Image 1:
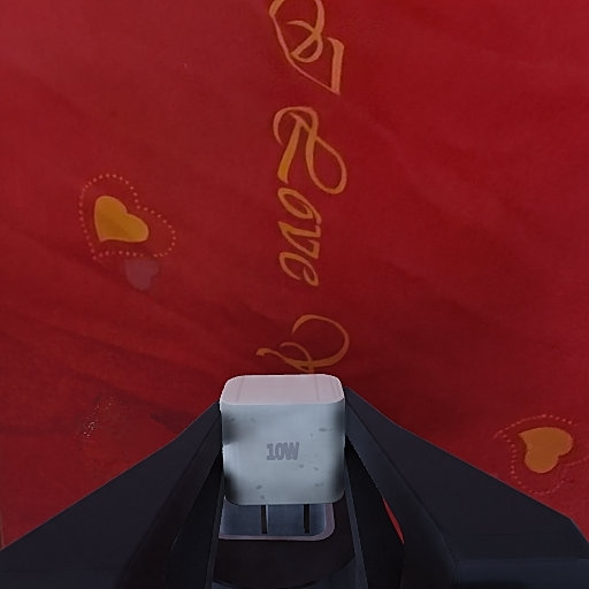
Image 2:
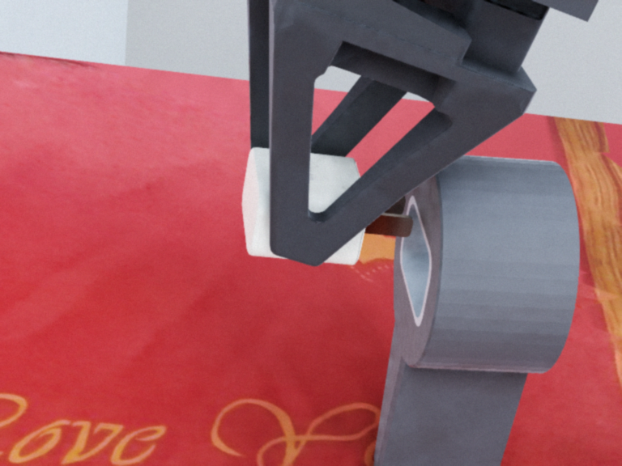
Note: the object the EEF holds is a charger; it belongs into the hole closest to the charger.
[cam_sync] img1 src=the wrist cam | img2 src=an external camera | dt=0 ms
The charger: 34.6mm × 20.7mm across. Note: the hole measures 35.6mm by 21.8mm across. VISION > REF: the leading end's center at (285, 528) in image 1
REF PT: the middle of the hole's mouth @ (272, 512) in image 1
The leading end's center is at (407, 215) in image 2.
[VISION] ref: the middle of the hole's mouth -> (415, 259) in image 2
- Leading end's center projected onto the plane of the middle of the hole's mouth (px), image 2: (418, 216)
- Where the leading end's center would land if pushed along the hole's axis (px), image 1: (285, 537)
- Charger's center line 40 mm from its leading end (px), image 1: (283, 407)
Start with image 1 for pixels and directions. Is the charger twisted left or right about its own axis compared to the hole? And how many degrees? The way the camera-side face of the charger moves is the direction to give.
Right, 2 degrees
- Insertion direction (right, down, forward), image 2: [0.99, 0.06, 0.13]
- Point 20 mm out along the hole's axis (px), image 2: (346, 255)
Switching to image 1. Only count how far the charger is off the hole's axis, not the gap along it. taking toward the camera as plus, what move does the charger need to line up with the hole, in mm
-11.9 mm
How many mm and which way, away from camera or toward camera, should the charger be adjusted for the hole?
11.9 mm away from the camera.
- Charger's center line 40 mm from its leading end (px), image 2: (270, 202)
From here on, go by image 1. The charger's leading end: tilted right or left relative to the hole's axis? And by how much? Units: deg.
Right, 1 degree
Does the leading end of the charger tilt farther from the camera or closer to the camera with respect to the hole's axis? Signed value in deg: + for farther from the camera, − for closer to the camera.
3
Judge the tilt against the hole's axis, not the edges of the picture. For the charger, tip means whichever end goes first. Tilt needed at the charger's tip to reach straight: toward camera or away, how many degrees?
Toward, 3°
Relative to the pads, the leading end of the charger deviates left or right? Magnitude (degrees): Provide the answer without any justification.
Right, 1 degree
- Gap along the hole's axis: 3.3 mm
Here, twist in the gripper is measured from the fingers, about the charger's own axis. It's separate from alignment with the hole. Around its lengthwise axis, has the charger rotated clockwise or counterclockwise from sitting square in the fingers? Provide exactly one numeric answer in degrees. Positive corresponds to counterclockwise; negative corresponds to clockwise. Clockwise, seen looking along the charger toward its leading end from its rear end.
-1
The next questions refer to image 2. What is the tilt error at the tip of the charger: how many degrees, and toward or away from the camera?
2° away from the camera
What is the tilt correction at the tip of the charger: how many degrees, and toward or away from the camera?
2° toward the camera
